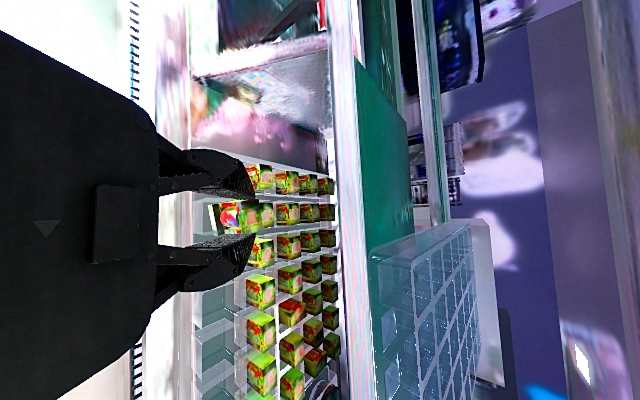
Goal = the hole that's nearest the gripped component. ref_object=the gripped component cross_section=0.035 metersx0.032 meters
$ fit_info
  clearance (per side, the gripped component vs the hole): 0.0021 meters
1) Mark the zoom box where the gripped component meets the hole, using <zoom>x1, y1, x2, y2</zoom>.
<zoom>170, 170, 270, 270</zoom>
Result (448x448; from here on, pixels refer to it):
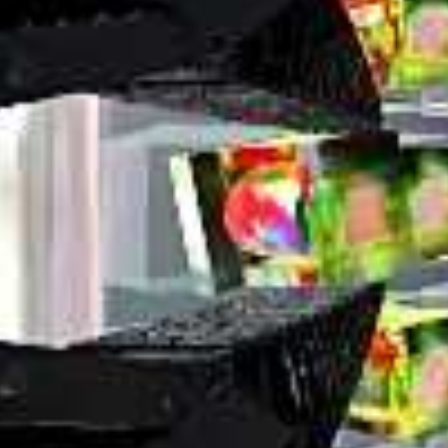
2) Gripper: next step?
Twist the gripped component 11° clockwise, as seen from its back end. Then slide it straight in.
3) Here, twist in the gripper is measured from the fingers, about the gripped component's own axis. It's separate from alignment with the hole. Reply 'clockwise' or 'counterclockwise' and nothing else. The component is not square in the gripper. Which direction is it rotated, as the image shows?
counterclockwise
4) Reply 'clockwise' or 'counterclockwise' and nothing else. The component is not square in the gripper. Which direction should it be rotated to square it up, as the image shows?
clockwise
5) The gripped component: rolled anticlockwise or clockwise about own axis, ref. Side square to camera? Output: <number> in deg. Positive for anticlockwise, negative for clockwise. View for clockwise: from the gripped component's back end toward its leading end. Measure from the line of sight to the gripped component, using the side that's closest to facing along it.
+12
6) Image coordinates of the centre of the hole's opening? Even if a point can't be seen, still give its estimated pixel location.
(234,206)
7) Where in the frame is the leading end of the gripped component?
(245,208)
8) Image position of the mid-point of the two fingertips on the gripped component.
(365,205)
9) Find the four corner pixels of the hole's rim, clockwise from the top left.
(147,122), (309,129), (310,279), (145,296)
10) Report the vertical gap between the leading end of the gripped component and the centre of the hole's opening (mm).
3.5 mm
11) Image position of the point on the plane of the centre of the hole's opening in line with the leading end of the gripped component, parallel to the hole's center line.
(238,208)
